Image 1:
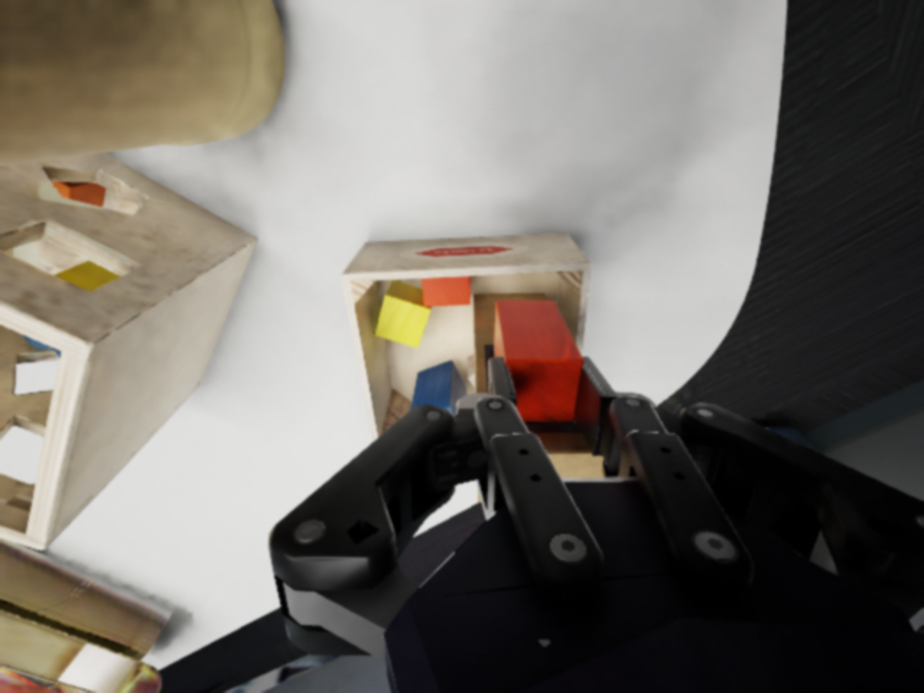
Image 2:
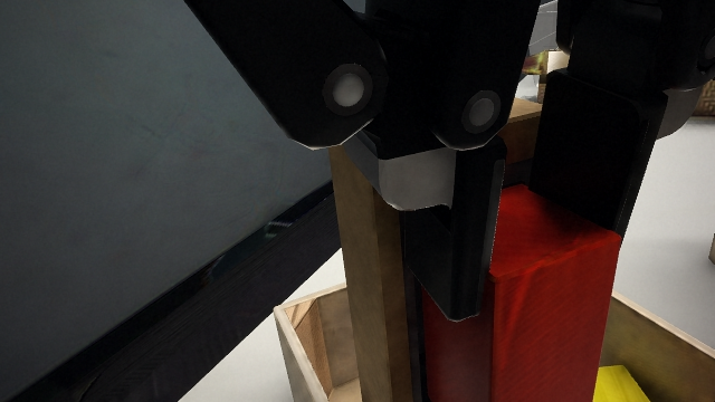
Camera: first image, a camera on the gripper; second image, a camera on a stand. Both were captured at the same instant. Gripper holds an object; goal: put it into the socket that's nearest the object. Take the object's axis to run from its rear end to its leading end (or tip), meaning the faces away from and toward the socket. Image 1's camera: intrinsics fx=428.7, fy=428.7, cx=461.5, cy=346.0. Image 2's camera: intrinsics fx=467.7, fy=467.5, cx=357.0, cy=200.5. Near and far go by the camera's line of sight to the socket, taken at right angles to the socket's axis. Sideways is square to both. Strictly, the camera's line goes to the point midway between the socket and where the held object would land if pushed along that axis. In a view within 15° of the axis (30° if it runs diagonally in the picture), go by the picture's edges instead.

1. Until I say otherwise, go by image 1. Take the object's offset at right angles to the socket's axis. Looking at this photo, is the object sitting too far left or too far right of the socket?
It's sitting too far right.
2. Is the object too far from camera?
No
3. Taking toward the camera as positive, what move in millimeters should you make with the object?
-2 mm
